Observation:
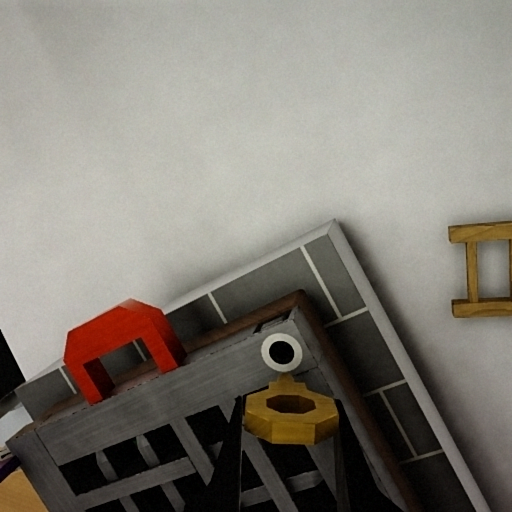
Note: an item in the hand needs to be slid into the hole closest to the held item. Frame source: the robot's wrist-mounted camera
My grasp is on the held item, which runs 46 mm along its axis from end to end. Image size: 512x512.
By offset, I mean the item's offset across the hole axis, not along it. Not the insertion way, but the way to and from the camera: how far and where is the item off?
6.9 mm too far from the camera

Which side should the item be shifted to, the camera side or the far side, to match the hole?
The camera side, 6.9 mm.

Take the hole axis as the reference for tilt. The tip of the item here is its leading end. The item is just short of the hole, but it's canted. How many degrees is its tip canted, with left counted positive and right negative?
+9°

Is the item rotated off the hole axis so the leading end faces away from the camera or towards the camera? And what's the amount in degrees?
Away, 15°

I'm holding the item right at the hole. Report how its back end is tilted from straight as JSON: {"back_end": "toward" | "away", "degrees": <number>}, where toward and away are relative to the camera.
{"back_end": "toward", "degrees": 15}
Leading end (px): x=284, y=377
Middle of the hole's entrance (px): x=281, y=352
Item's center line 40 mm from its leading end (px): x=292, y=424
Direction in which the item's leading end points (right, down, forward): [0.01, -0.06, 1.00]
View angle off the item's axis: 18°
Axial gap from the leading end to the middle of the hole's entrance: 3.4 mm
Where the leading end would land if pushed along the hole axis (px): x=286, y=373
